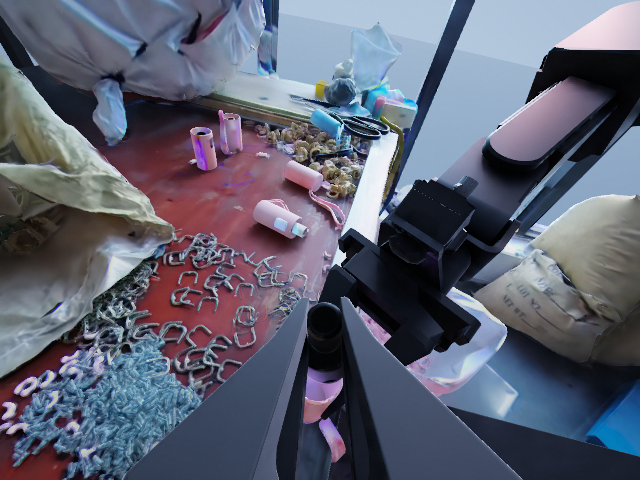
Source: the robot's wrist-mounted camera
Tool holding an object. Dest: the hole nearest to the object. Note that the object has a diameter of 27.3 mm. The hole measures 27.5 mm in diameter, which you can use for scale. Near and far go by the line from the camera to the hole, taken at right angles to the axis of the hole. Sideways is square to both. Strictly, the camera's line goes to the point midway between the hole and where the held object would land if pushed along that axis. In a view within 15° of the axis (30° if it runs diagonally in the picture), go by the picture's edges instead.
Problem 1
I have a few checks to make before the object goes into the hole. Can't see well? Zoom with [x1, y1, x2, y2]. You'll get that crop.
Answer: [230, 290, 380, 440]
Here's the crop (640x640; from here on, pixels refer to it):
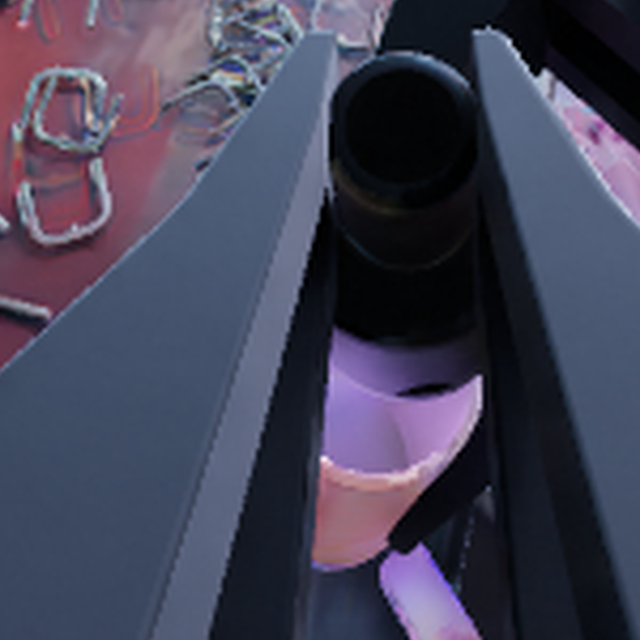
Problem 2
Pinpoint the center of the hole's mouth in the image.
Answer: (377, 360)
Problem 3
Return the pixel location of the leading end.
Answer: (409, 281)
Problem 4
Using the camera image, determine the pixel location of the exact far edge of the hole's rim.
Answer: (415, 270)
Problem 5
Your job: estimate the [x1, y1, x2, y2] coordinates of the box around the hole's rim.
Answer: [279, 261, 473, 472]
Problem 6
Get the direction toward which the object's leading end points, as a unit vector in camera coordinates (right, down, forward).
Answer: [0.03, 0.62, 0.78]
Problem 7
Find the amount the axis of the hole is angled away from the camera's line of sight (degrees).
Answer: 19
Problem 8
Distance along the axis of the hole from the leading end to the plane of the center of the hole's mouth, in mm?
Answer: 24.4 mm
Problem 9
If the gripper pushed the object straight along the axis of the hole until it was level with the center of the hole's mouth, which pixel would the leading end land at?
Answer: (381, 345)
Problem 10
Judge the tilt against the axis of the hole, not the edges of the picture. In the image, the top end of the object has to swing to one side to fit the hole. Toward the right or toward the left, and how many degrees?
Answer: Toward the right, 6°
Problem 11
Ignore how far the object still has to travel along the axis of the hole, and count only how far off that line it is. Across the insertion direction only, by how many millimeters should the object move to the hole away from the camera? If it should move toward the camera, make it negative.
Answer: -2.1 mm
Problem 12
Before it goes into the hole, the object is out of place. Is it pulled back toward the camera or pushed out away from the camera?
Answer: Pushed out
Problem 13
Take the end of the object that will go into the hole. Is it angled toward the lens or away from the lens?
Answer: Away from the lens
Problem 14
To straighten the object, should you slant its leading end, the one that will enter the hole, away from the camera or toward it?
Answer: toward
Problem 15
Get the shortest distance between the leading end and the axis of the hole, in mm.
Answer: 2.1
